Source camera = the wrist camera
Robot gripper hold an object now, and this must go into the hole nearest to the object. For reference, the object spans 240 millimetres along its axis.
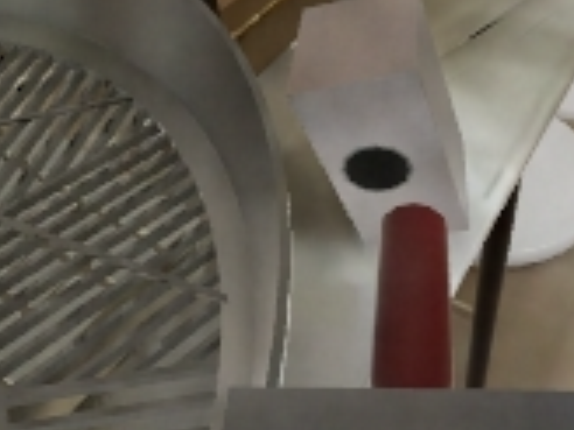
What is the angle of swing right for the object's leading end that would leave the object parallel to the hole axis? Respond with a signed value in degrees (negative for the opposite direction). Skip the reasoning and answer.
-0.6
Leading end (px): [413, 217]
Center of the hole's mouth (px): [377, 169]
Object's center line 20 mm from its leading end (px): [412, 271]
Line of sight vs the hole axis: 49.3°
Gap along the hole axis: 19.1 mm
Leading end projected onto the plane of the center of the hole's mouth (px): [413, 170]
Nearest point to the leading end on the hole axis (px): [374, 216]
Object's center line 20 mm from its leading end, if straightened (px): [413, 274]
